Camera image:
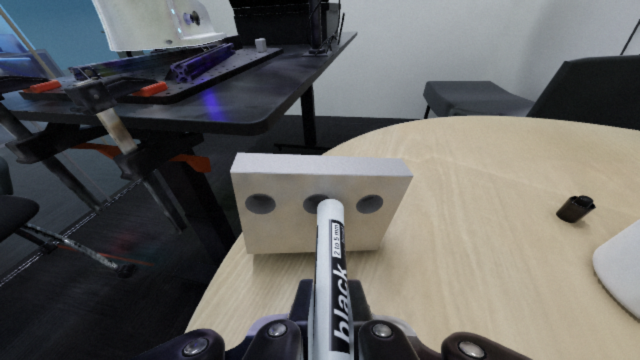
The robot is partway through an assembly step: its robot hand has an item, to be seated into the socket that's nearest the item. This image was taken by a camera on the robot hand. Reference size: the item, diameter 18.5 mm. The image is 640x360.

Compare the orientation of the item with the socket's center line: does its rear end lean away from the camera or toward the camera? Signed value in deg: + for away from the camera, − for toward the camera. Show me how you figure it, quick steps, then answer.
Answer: If it were straight, the item would be seen about 48° from end-on
It's seen about 47° from end-on
Its rear end leans 48 - 47 = 1° toward the camera, so its leading end points away from the camera
Answer: -1

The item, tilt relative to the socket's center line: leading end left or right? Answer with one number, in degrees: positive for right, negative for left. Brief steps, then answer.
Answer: Leading end at (330, 207)
50 mm back along its center line: (330, 278)
If it were straight, that would be at (343, 278)
The difference has a component of 12.8 px left
At about 1.91 px/mm, that's 12.8 / 1.91 = 6.7 mm
Its rear end leans asin(6.7 / 50) = 8° that way, so its leading end points right
Answer: 8

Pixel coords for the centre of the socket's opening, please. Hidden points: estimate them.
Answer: (317, 204)

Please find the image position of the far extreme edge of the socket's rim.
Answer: (318, 213)

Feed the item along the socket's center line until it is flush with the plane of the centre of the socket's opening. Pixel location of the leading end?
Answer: (329, 203)
